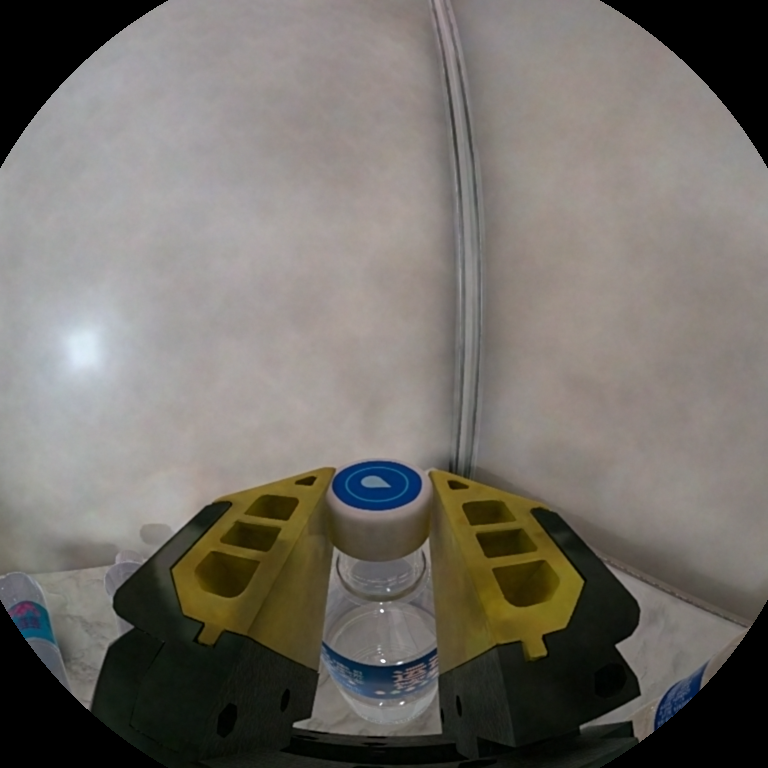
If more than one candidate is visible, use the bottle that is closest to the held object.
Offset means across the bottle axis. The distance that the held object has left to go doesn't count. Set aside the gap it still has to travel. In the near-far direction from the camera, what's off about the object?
It's too near the camera.
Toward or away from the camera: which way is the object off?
Toward the camera
